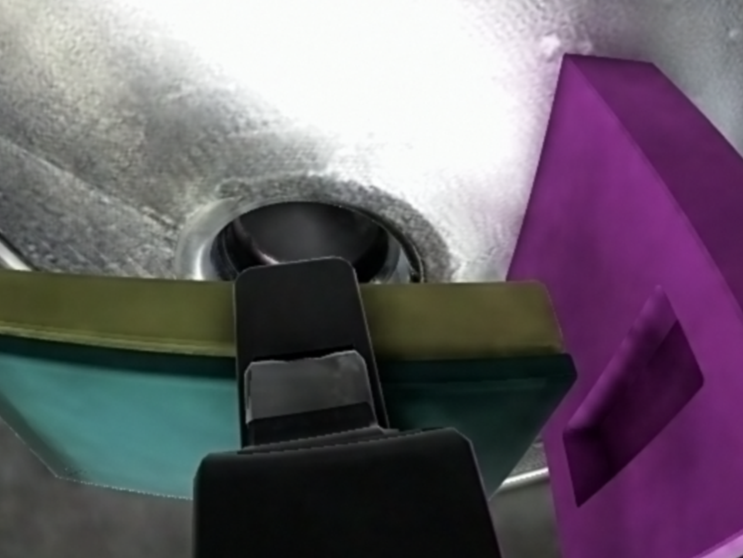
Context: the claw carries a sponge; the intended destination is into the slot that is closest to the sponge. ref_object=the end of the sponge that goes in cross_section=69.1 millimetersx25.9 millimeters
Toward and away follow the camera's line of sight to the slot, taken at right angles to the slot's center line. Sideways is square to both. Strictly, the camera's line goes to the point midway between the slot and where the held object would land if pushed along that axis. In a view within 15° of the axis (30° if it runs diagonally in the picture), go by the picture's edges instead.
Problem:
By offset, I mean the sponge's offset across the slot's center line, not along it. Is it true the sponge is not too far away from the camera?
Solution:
No
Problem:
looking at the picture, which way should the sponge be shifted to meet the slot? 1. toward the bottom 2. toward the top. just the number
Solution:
1
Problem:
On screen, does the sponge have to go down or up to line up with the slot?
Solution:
Down
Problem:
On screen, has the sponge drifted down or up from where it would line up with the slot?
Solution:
Up
